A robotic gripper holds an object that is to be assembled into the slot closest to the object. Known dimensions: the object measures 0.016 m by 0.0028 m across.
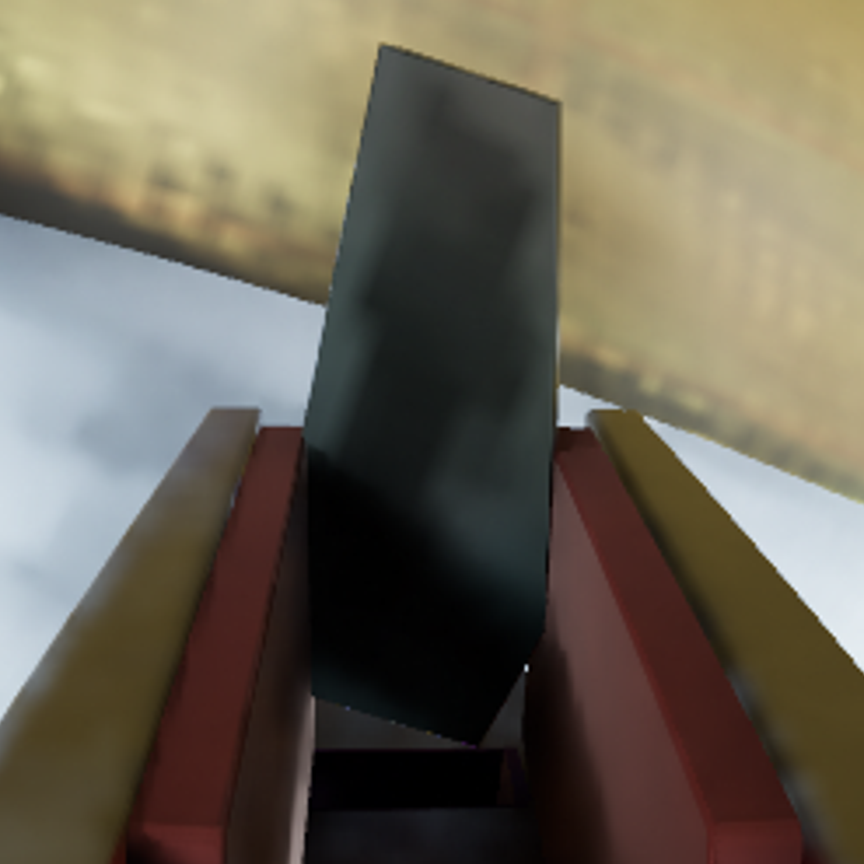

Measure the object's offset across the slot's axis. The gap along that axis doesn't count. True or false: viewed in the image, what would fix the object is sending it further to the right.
False

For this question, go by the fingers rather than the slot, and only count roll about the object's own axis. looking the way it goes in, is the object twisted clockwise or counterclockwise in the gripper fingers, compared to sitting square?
clockwise

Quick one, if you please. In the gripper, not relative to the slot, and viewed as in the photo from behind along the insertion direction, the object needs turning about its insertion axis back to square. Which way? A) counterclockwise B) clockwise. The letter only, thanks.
A

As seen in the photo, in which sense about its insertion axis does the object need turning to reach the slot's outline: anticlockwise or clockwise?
anticlockwise
